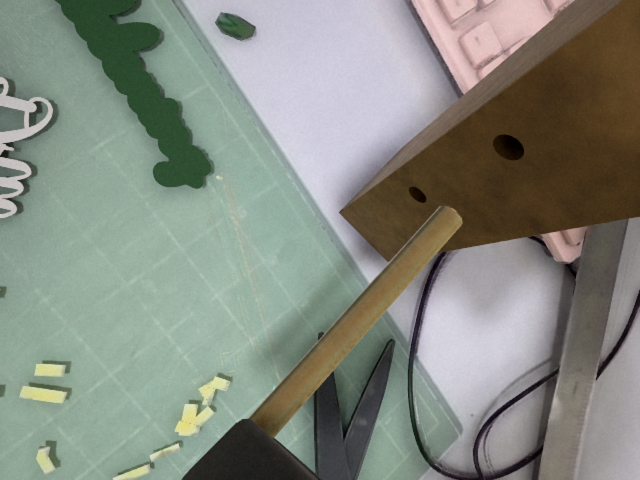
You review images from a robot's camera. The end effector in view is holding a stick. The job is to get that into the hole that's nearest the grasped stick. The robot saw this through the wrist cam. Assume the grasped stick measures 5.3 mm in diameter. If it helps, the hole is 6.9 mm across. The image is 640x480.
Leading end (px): (452, 213)
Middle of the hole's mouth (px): (508, 147)
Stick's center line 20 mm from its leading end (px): (383, 290)
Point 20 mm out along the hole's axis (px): (452, 211)
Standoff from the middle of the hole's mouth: 22.6 mm
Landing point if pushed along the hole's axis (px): (517, 138)
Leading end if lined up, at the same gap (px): (444, 220)
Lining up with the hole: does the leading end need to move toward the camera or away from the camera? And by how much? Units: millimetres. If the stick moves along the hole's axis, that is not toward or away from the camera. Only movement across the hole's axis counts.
Away, 3.7 mm
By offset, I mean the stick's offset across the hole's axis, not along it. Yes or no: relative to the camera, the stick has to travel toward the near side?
No
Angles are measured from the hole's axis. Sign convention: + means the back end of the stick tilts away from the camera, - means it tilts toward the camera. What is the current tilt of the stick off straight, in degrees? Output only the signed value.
+4
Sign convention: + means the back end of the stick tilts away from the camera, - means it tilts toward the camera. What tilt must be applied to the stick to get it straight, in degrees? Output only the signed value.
-4
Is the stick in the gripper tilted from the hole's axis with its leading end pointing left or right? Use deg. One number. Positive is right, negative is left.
+1
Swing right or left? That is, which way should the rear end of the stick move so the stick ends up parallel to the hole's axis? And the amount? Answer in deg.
Right, 1°
